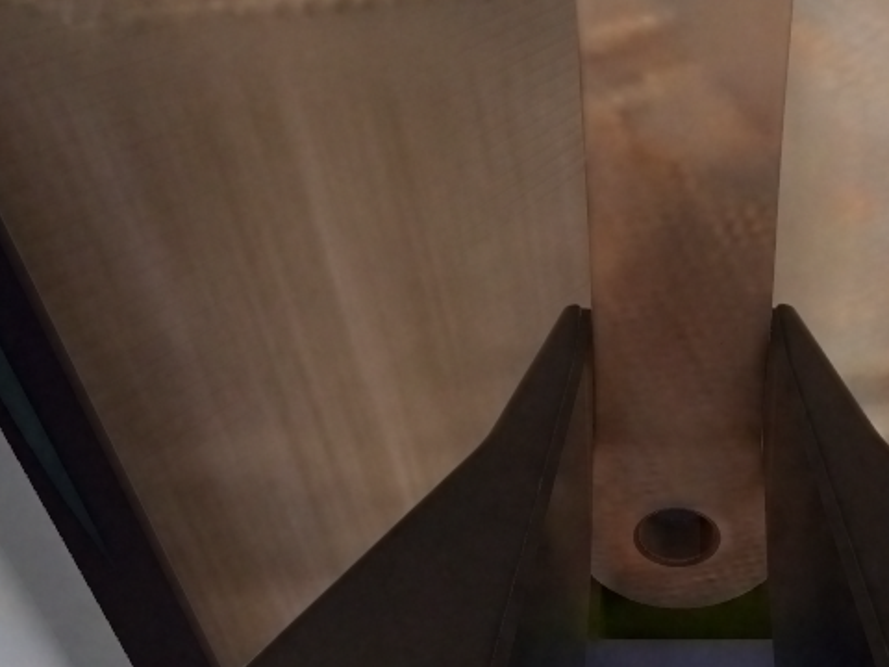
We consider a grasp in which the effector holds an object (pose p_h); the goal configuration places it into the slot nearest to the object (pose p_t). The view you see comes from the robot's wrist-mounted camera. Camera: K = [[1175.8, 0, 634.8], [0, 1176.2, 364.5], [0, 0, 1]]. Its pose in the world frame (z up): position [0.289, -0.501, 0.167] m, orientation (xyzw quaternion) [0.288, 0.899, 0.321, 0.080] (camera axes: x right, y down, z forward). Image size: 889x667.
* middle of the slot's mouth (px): (712, 608)
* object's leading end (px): (677, 587)
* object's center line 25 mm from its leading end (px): (679, 440)
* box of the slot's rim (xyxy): [597, 579, 829, 639]
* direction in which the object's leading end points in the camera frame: [0.01, 0.77, 0.64]
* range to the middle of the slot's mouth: 14.8 cm
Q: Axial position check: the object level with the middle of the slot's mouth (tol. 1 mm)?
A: yes
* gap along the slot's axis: 1 mm
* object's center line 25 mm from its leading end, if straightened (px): (674, 438)
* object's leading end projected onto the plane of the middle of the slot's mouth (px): (677, 591)
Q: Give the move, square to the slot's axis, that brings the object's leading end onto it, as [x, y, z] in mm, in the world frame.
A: [-3.4, 2.2, 2.9]
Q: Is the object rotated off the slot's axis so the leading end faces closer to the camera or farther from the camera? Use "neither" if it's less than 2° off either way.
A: neither
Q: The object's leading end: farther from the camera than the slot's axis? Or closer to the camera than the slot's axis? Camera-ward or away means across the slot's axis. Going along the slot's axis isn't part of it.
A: farther
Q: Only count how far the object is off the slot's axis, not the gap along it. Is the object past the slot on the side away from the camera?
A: Yes
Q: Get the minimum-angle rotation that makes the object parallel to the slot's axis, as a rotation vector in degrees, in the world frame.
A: [1, -1, 1]
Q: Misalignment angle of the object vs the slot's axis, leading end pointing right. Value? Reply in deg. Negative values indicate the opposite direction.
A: -1
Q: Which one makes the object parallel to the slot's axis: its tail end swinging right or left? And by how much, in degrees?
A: 1° left
